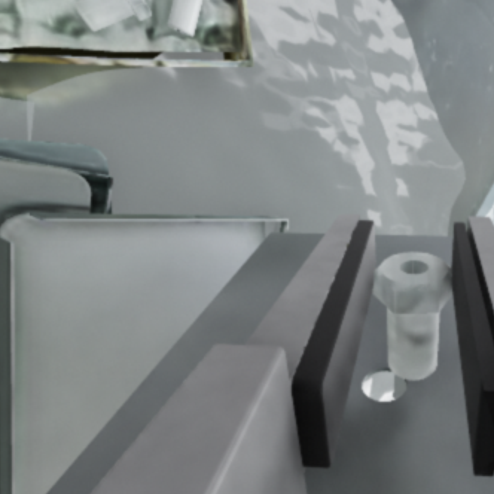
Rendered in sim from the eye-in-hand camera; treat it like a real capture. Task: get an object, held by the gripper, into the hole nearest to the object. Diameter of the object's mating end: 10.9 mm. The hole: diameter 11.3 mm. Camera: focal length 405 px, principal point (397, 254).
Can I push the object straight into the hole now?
No. Shift the object 6.7 mm left and 5.6 mm to the far side. Then guide it straight in.

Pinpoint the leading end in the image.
(412, 364)

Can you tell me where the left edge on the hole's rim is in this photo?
(361, 384)

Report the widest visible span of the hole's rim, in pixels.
45

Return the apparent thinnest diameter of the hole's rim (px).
33

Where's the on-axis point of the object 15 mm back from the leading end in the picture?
(413, 309)

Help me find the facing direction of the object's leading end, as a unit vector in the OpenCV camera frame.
[0.00, 0.89, 0.45]

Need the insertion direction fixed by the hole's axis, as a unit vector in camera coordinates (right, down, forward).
[0.01, 0.89, 0.45]

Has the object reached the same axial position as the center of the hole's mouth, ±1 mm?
no

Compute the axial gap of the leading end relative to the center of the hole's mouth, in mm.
11.4

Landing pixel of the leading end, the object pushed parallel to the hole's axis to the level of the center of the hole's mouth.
(412, 401)

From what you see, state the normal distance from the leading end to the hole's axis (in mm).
8.7
